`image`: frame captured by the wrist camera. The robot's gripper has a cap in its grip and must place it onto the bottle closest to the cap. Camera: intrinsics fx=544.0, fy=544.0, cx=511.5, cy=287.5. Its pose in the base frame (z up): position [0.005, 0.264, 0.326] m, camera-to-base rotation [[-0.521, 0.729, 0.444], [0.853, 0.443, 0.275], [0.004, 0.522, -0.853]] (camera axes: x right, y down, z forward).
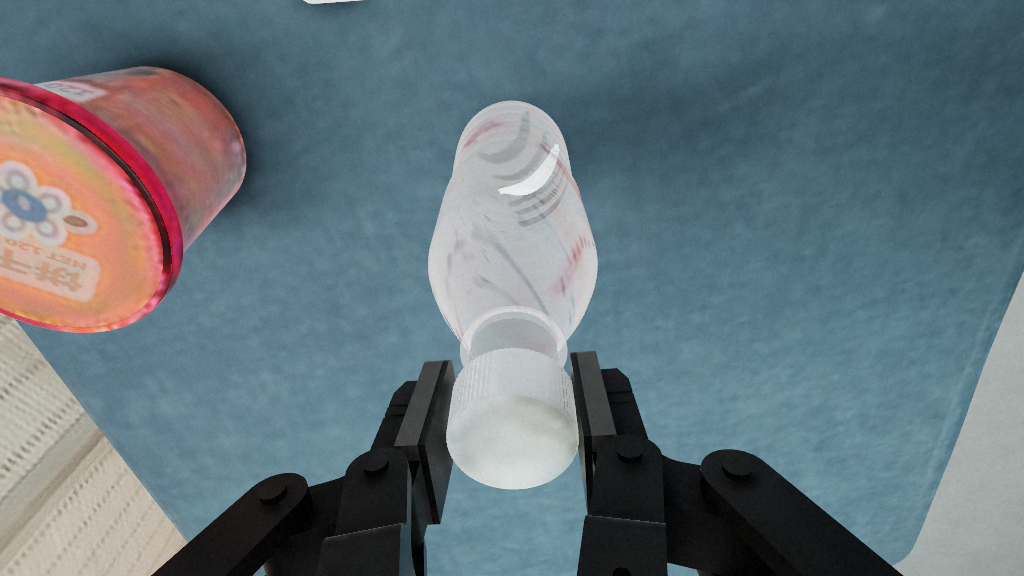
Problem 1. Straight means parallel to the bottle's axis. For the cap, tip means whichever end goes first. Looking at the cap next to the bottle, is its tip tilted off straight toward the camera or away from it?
Its tip is tilted off away from the camera.

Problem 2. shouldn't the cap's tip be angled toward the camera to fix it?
yes

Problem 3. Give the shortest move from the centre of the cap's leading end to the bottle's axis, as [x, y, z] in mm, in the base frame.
[-0.2, 0.0, 0.0]

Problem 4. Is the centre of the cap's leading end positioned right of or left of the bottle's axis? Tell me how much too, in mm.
Left, 0.1 mm

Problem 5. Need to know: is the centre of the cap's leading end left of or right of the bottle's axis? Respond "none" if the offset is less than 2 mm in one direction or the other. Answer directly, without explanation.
none

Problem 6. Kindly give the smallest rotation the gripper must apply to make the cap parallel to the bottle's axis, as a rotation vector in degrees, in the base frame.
[-2, 1, 0]

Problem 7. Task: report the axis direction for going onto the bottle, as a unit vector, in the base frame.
[0.00, 0.00, -1.00]

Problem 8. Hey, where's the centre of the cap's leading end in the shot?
(513, 396)

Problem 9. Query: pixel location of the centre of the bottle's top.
(513, 354)

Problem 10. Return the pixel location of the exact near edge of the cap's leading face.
(513, 346)

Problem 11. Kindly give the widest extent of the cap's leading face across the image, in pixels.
122 px

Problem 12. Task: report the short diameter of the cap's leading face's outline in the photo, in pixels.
94 px

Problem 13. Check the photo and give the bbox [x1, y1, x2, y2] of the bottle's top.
[459, 309, 567, 394]

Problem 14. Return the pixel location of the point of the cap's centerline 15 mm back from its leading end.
(512, 437)

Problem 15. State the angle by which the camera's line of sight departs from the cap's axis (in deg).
41 deg

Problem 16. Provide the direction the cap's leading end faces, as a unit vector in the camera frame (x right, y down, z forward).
[0.02, -0.49, 0.87]

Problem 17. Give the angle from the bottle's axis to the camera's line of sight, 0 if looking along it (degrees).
38 deg

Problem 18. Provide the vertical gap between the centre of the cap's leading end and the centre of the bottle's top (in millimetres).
18.1 mm

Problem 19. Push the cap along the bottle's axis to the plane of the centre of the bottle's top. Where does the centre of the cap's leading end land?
(513, 354)

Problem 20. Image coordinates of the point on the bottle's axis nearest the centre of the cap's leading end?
(514, 396)

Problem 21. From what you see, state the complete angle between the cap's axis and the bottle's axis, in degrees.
3 deg
